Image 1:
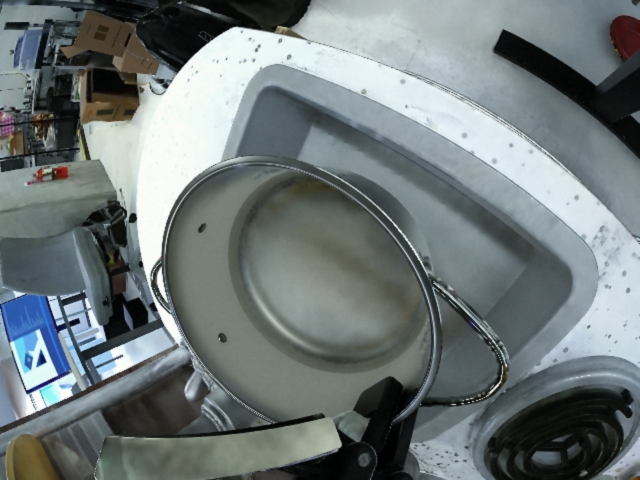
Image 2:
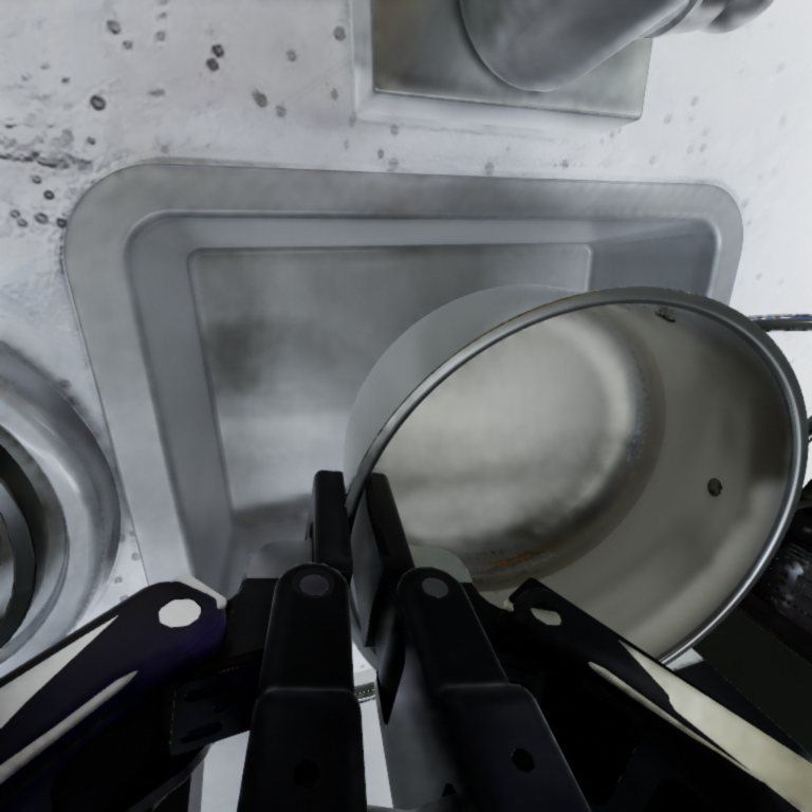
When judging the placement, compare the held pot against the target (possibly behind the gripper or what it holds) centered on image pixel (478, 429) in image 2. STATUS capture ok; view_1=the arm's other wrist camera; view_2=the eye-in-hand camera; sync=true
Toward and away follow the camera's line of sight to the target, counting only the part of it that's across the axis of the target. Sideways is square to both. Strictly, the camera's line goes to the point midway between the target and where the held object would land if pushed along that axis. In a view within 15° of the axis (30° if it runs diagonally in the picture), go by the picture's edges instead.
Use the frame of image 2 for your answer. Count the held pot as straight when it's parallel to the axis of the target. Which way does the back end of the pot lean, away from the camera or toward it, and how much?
Toward the camera, 5 degrees.
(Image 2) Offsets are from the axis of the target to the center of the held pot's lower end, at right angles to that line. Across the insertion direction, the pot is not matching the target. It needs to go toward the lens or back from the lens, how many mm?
Toward the lens, 1.3 mm.
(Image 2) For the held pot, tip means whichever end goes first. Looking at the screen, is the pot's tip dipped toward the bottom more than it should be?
No
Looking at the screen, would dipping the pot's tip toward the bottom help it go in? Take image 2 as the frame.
Yes
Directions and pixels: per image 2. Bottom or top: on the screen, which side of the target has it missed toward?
top
